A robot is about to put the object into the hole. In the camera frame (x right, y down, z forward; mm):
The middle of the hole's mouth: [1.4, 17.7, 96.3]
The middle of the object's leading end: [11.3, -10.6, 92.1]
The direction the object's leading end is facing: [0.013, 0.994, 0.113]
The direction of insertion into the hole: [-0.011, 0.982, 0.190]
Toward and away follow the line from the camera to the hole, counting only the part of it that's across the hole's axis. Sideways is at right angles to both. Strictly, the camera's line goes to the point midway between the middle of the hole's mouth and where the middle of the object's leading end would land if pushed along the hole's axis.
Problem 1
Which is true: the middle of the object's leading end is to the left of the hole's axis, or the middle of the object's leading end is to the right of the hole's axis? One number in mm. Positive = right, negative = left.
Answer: 9.5
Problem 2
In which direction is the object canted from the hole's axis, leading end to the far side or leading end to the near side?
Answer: near side
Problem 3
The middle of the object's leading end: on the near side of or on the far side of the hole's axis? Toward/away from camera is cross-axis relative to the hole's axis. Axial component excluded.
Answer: far side
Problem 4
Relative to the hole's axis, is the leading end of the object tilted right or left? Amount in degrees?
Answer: right, 2°
